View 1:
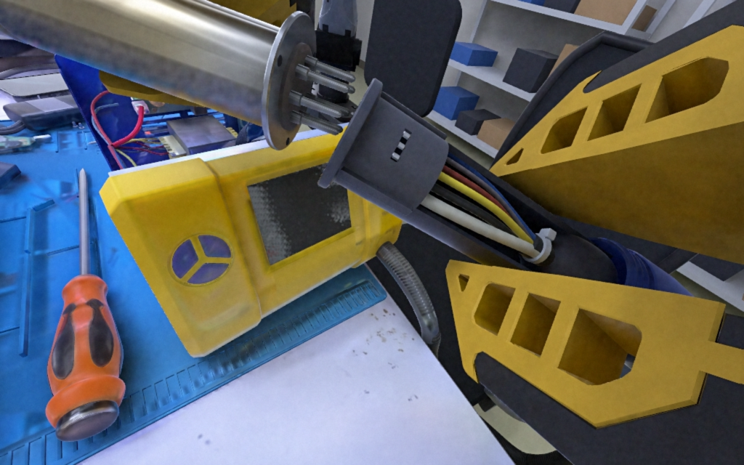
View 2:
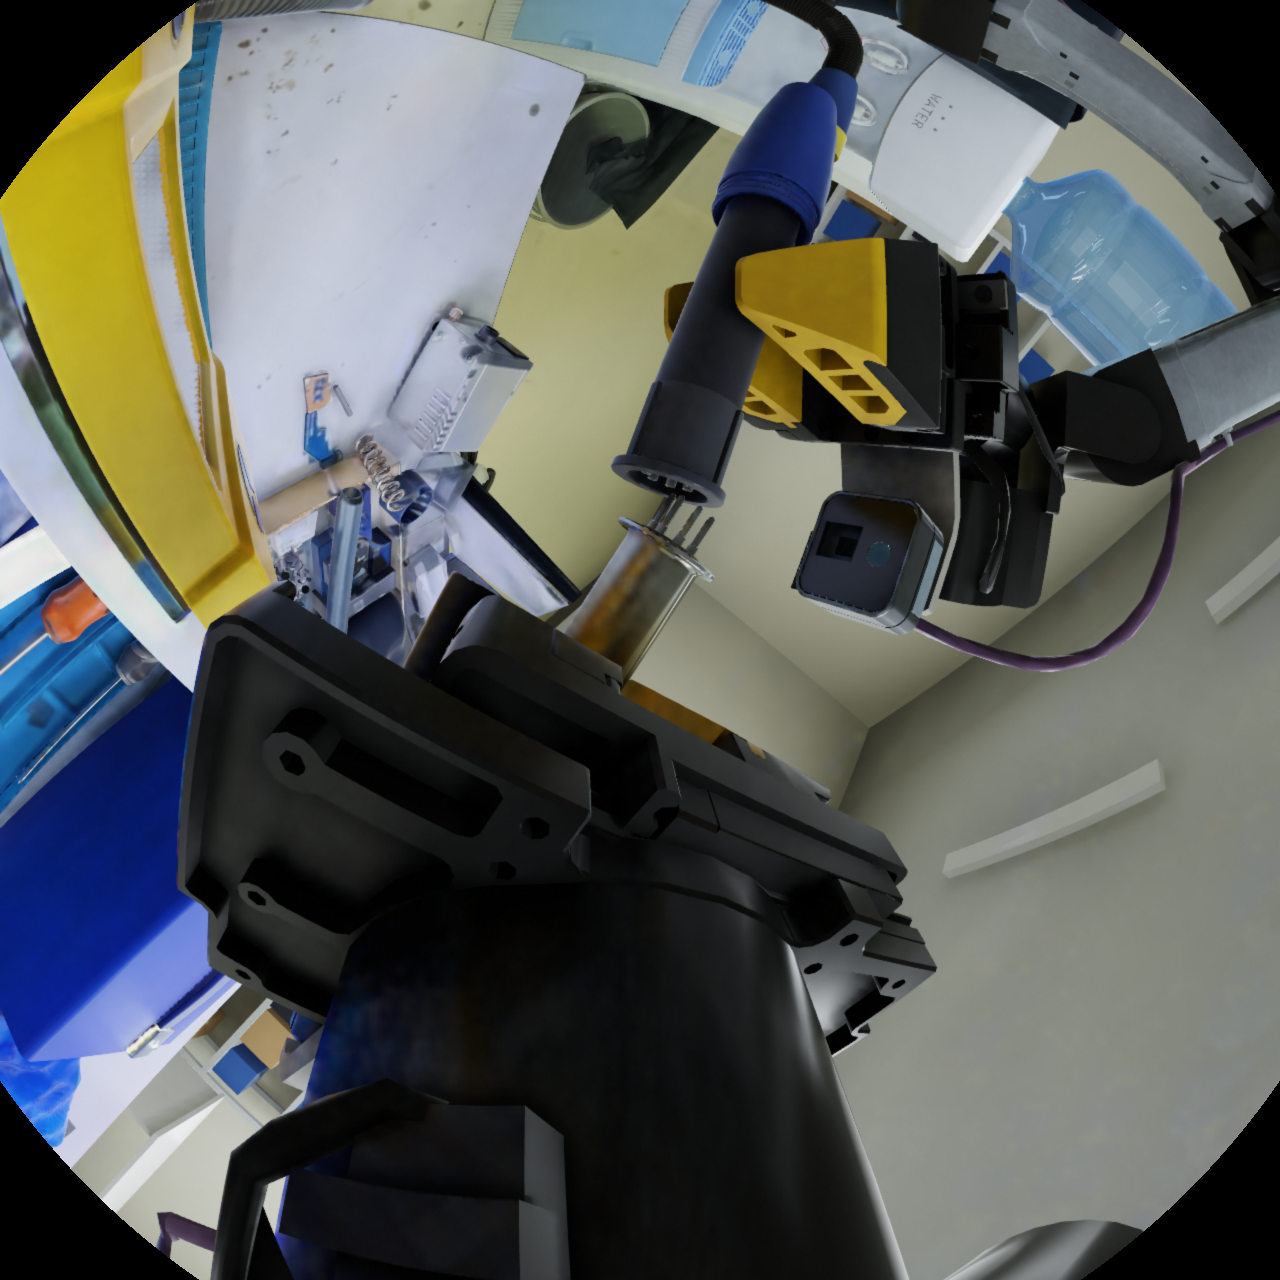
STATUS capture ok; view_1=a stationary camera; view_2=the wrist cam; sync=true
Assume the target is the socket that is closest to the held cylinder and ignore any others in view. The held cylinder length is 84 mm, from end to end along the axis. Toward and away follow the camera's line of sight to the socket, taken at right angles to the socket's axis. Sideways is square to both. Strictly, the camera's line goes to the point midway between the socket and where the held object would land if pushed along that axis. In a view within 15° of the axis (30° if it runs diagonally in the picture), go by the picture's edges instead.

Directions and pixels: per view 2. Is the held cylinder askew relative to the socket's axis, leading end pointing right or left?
Right
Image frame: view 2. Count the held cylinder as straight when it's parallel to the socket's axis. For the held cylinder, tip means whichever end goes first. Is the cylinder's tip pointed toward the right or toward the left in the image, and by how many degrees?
Toward the right, 14°
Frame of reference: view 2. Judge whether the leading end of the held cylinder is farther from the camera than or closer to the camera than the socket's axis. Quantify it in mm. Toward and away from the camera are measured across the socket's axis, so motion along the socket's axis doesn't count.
3.0 mm farther
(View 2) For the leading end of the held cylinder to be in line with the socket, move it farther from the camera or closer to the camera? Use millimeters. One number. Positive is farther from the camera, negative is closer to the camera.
-3.0
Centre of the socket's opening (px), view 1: (344,133)
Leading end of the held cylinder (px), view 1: (347,107)
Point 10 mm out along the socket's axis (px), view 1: (309,111)
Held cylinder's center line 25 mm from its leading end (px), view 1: (241,69)
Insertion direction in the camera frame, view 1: [0.86, 0.45, 0.24]
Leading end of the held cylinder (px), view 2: (694,506)
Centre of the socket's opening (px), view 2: (666,486)
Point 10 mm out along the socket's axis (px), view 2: (653,523)
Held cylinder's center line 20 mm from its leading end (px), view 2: (651,571)
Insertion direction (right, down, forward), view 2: [0.33, -0.94, -0.09]
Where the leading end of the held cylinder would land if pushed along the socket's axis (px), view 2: (696,499)
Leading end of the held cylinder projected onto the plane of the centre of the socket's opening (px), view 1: (355,112)
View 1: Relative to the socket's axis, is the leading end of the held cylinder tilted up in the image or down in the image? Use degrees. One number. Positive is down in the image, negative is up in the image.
-12
